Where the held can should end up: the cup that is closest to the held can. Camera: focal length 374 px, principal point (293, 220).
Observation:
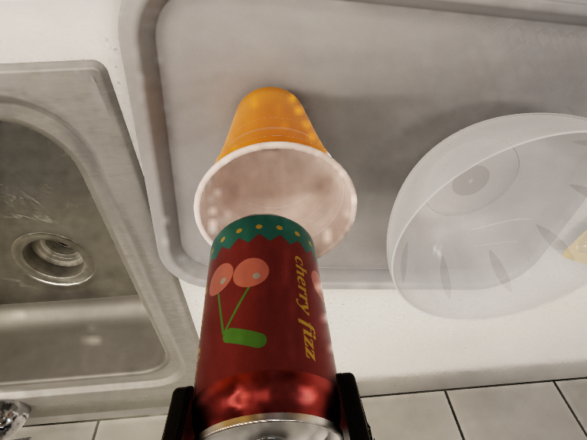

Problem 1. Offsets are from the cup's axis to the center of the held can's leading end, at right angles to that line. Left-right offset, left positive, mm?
8.4 mm
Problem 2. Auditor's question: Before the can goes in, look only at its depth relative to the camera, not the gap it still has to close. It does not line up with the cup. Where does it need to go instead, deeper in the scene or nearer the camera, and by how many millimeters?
Nearer the camera, 12.4 mm
